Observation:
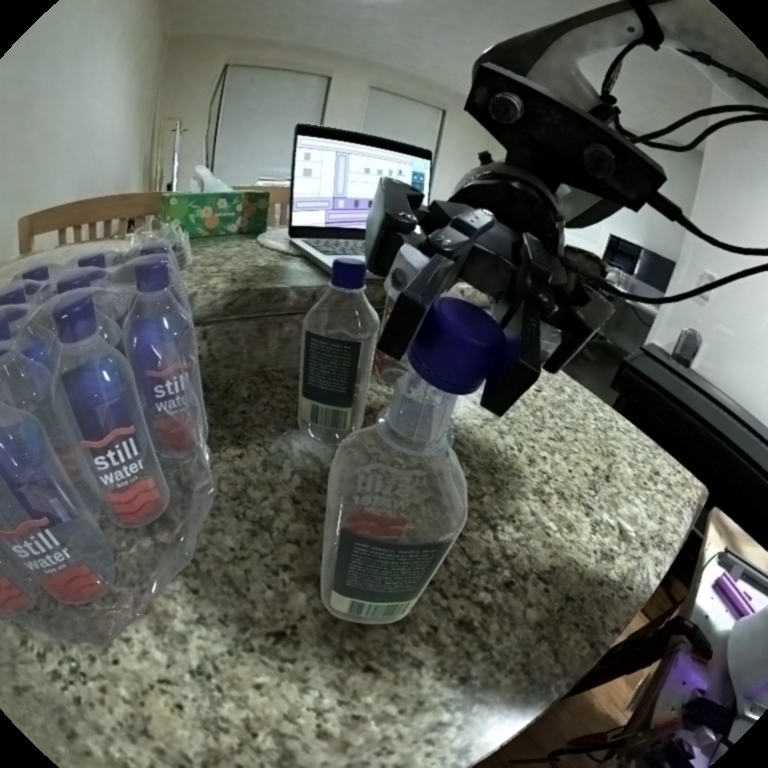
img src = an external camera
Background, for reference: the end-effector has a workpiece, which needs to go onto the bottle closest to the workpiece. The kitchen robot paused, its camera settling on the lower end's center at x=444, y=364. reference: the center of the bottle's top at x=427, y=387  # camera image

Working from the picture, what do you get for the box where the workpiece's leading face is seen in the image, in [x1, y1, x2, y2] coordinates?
[406, 337, 480, 395]

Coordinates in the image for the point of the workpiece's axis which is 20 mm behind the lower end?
x=471, y=320

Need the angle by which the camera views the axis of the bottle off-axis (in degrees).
59 deg

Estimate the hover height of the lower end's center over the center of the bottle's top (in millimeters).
12.2 mm

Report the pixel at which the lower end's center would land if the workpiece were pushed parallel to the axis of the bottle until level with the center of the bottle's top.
x=436, y=393

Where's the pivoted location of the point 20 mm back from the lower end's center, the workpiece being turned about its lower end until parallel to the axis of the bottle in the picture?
x=459, y=312

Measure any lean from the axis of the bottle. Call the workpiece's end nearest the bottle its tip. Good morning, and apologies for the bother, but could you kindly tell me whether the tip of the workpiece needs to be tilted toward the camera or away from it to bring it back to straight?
Toward

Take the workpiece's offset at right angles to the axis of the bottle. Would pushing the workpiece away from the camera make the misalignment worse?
No

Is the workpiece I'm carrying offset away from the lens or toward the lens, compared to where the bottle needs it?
It's offset toward the lens.
